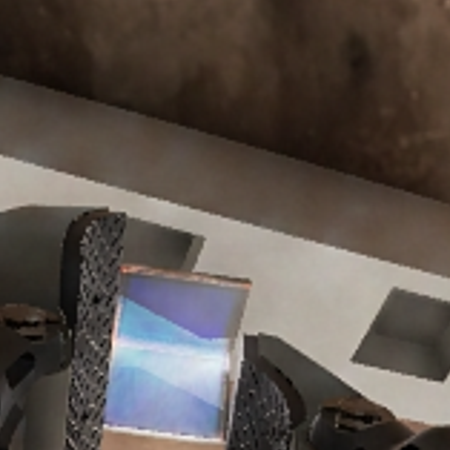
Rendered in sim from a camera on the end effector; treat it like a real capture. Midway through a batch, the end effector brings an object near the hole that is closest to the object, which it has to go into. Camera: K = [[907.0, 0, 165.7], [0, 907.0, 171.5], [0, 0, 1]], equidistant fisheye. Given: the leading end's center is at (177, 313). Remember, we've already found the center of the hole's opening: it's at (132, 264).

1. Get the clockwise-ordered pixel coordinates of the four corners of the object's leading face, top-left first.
(121, 260), (251, 279), (228, 359), (109, 343)

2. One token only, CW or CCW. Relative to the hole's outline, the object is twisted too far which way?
CCW

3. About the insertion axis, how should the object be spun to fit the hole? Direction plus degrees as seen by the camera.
CW 8°

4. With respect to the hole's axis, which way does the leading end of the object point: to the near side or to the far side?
near side

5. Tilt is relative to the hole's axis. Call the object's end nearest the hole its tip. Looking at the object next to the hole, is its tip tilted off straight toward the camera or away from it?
Its tip is tilted off toward the camera.

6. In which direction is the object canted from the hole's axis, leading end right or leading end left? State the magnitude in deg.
0 deg

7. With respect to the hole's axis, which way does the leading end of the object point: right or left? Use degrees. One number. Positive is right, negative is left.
0

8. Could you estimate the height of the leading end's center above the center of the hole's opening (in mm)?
28

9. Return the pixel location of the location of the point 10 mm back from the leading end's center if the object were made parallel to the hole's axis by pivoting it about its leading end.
(175, 354)

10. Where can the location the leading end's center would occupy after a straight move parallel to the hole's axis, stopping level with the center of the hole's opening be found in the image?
(183, 217)

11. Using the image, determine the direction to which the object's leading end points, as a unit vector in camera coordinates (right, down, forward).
[0.06, -0.58, 0.81]

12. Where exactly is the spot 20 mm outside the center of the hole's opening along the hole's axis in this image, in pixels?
(124, 331)

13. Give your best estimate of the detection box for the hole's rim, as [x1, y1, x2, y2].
[62, 205, 206, 318]

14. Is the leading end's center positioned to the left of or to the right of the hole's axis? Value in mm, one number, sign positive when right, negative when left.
9

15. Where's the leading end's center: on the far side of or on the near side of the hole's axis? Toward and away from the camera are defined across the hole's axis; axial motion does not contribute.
near side

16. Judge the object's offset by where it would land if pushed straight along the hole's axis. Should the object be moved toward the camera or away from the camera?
away from the camera

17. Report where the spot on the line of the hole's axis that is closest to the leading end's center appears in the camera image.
(120, 361)
